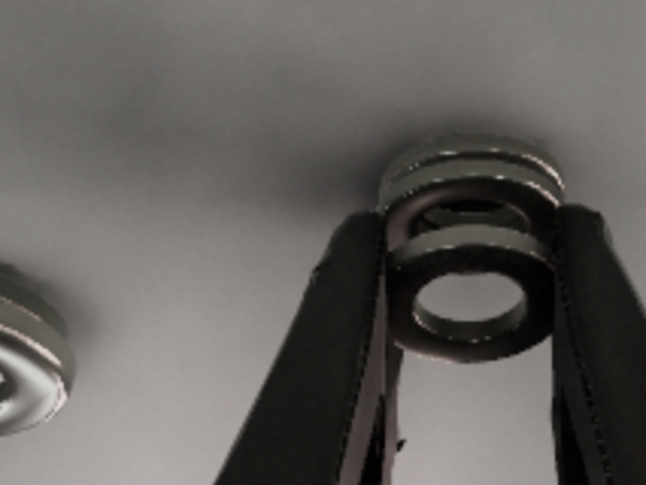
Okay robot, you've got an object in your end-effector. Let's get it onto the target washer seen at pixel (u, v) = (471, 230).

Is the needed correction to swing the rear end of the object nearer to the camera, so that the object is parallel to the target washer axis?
No
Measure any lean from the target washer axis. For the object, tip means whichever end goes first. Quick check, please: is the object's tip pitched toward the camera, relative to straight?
No
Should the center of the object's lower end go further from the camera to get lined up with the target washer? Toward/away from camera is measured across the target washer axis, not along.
No
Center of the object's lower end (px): (469, 287)
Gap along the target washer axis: 4.4 mm
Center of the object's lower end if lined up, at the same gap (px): (472, 277)
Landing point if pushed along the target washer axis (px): (468, 240)
